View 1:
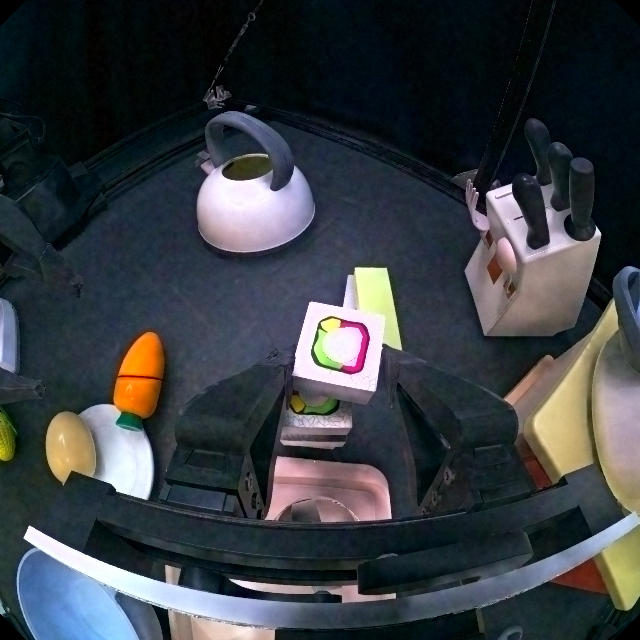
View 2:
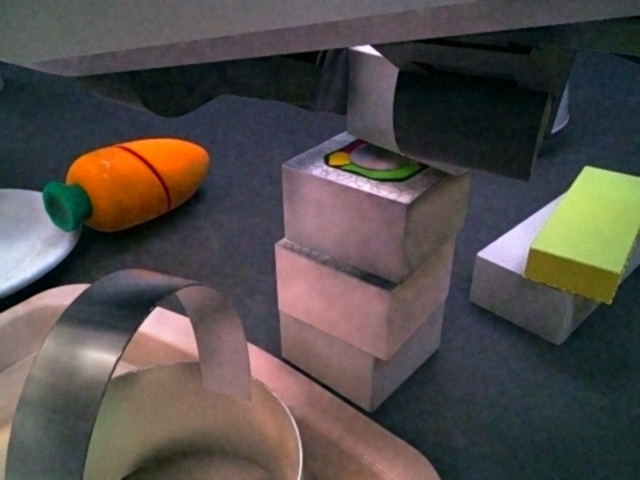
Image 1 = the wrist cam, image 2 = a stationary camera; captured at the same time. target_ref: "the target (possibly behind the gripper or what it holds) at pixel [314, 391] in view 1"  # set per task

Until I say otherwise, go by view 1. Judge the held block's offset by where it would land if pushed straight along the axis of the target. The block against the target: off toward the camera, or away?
away

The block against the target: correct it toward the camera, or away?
toward the camera

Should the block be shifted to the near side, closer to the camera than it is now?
Yes

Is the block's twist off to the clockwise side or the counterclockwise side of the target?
clockwise

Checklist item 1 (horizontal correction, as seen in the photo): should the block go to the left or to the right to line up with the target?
Left

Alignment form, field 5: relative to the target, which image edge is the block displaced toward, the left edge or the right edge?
Right edge
